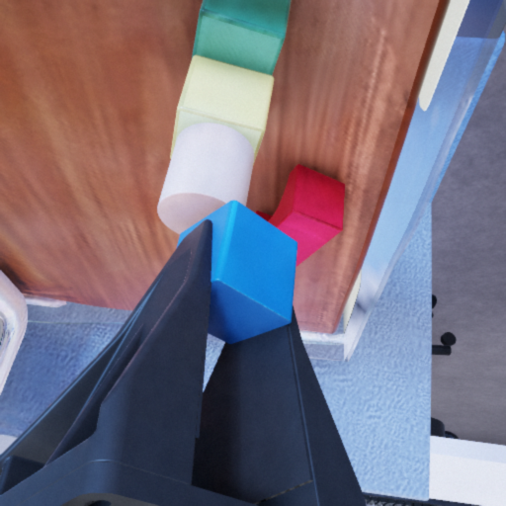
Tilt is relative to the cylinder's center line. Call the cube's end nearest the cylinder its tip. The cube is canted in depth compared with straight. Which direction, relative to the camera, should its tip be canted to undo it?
Toward the camera

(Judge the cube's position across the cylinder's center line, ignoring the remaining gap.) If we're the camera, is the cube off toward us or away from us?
away from us

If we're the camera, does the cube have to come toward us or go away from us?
toward us

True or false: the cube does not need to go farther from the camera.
True

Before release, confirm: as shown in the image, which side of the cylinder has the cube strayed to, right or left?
Right
